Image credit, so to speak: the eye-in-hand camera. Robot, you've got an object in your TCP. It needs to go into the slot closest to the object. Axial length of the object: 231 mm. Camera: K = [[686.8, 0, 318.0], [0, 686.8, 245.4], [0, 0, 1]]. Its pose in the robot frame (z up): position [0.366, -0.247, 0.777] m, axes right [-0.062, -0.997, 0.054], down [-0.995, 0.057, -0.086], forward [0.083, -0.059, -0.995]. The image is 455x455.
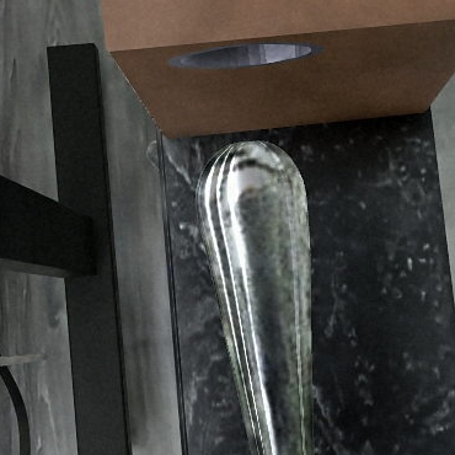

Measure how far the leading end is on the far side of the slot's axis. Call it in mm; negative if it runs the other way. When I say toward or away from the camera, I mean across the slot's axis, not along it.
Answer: -7.7
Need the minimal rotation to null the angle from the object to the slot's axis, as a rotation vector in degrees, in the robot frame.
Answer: [-1, 13, 0]
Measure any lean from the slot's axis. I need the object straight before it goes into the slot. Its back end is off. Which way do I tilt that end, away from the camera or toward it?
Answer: Toward the camera.
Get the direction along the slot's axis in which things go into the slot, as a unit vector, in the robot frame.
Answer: [1.00, 0.06, 0.00]
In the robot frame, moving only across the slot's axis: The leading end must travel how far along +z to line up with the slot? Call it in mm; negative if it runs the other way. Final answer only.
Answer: -7.7
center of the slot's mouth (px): (246, 56)
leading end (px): (246, 141)
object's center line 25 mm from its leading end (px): (260, 264)
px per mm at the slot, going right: 4.7
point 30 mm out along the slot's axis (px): (262, 194)
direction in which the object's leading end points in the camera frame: [-0.10, -0.98, -0.15]
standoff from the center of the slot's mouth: 20.4 mm
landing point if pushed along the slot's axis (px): (235, 43)
